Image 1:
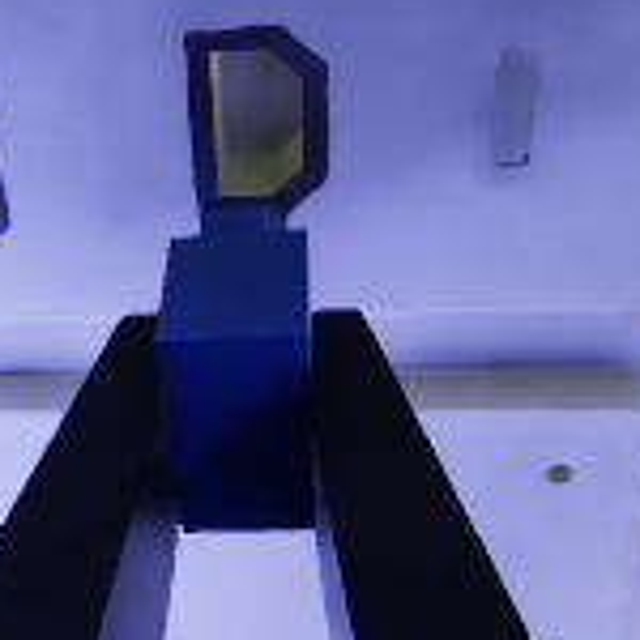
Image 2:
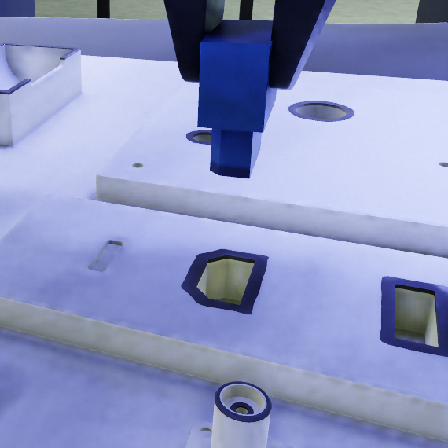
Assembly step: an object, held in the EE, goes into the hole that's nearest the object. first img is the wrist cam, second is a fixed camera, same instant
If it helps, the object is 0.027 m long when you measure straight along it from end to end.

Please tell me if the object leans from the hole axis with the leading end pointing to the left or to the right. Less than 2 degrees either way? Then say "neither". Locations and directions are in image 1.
neither

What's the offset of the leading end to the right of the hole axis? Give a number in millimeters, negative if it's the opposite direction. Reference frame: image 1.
0.5

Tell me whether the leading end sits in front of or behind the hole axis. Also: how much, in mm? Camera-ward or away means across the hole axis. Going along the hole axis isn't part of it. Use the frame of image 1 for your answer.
Behind, 2.9 mm

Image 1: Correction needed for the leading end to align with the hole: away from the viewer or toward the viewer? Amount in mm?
Toward, 2.9 mm

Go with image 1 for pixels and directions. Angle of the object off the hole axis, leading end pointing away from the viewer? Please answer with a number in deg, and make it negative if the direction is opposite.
-1
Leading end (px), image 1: (250, 269)
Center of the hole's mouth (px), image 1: (258, 127)
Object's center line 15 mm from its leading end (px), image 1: (245, 358)
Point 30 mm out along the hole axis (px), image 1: (245, 264)
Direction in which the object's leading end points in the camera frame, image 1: [0.17, -0.60, 0.78]
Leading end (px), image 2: (235, 161)
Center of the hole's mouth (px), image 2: (224, 276)
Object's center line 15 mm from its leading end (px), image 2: (239, 90)
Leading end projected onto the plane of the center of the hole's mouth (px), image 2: (226, 270)
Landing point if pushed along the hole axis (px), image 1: (260, 150)

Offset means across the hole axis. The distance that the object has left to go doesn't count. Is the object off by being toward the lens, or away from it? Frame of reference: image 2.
Away from the lens, 2.9 mm.

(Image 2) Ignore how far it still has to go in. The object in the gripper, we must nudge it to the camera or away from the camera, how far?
To the camera, 2.9 mm.
